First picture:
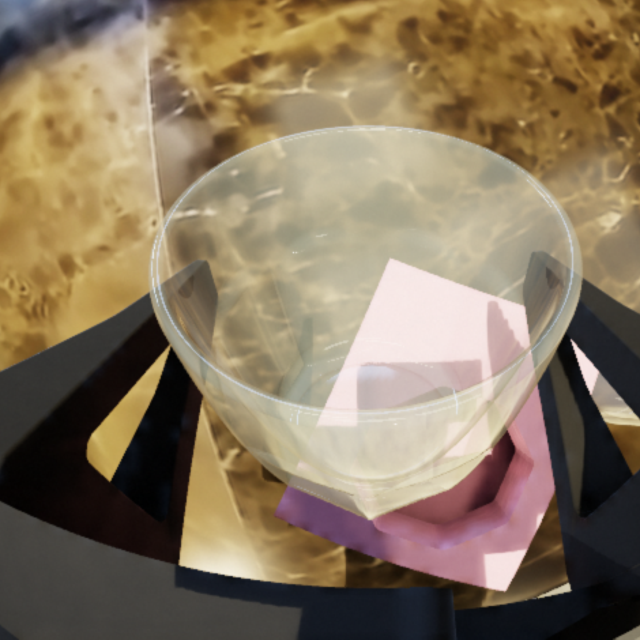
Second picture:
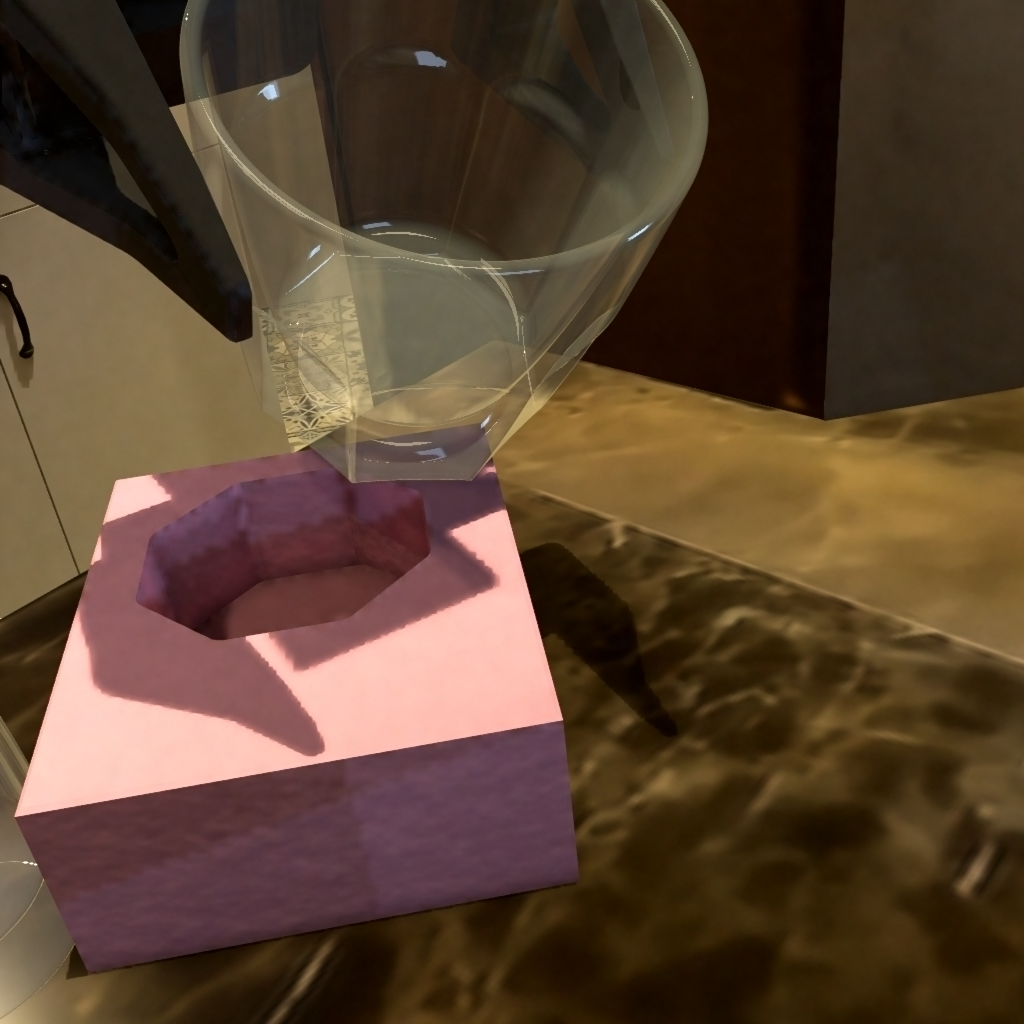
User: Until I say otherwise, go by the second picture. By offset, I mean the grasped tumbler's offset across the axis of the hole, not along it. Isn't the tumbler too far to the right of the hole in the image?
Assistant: Yes
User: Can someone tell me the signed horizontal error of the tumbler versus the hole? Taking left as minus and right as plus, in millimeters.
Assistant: +33.6 mm
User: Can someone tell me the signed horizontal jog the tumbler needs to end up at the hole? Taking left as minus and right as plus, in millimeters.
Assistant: -33.6 mm
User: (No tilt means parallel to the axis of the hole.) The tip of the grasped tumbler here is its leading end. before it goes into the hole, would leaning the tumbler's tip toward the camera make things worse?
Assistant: no
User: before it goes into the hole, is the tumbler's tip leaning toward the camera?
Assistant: no
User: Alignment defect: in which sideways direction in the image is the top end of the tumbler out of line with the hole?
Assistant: Right
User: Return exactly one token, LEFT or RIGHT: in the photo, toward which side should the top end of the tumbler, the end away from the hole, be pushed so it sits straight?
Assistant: LEFT
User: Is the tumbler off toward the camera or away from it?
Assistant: toward
